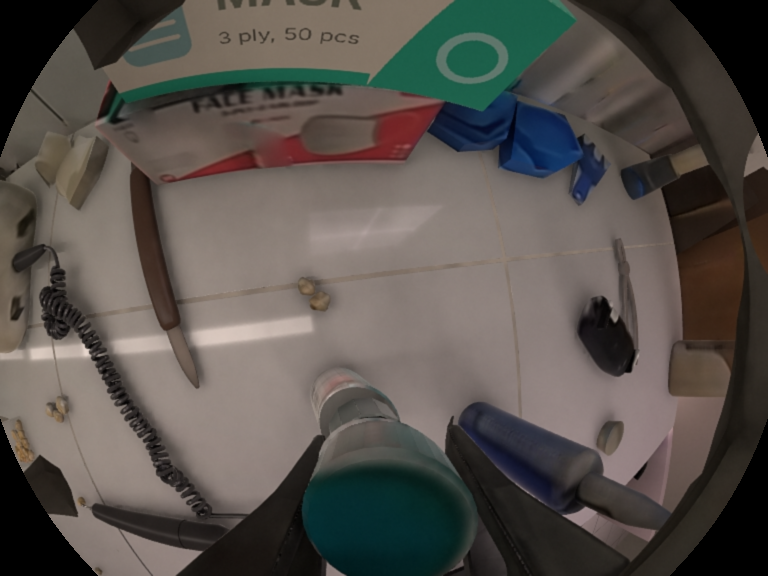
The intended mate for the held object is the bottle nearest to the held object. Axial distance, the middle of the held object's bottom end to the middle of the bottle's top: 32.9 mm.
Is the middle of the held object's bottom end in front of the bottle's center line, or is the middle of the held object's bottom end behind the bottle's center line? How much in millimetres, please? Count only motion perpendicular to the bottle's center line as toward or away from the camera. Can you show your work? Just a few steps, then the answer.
Leading end at [385, 486], bottle at [372, 448]
Gap along the axis ≈ 32.9 mm
Pushed straight on, it lands at [363, 438]
Its miss has a component of 12.3 px toward the viewer
Scale that way ≈ 2.21 px/mm
Offset = 12.3 / 2.21 = 5.6 mm
Answer: In front, 5.6 mm
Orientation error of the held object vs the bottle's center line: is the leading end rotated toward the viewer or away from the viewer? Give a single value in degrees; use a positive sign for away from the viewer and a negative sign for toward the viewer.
11
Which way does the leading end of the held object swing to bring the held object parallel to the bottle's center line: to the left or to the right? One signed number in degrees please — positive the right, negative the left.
-12
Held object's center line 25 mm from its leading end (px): [382, 542]
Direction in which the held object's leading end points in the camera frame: [0.03, 0.19, 0.98]
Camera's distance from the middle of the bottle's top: 11.3 cm
